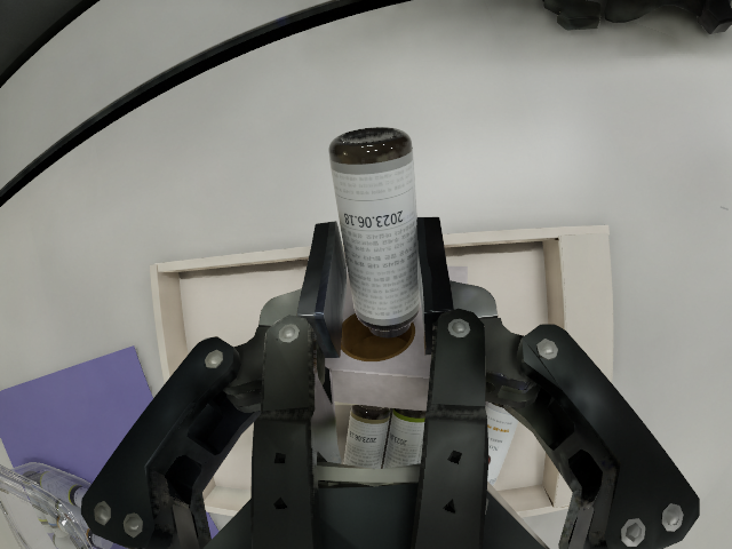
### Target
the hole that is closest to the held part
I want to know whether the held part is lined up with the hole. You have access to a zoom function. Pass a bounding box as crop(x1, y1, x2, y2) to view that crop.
crop(220, 10, 620, 410)
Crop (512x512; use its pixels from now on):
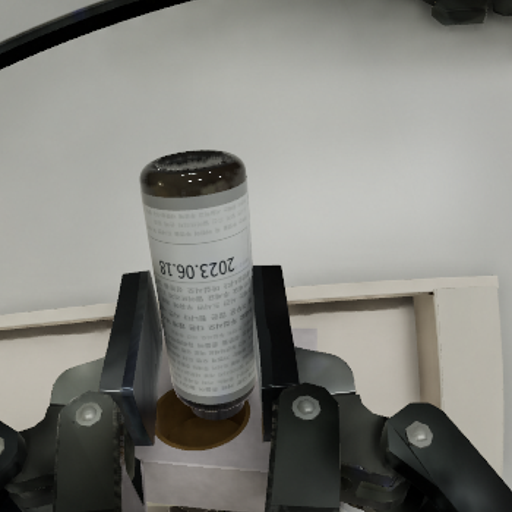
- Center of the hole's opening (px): (199, 413)
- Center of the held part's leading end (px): (216, 400)
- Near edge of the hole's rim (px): (203, 446)
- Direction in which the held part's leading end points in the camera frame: [0.11, 0.82, 0.57]
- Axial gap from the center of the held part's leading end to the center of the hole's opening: 12.1 mm
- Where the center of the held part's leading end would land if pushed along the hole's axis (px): (220, 429)
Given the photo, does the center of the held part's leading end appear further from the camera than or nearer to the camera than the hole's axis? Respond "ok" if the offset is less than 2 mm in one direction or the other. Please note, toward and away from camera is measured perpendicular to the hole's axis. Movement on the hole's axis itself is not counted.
Nearer
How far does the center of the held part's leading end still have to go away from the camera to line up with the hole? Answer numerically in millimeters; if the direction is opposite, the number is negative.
8.7
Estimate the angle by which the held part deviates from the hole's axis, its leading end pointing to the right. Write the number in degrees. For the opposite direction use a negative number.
-1
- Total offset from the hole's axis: 10.4 mm
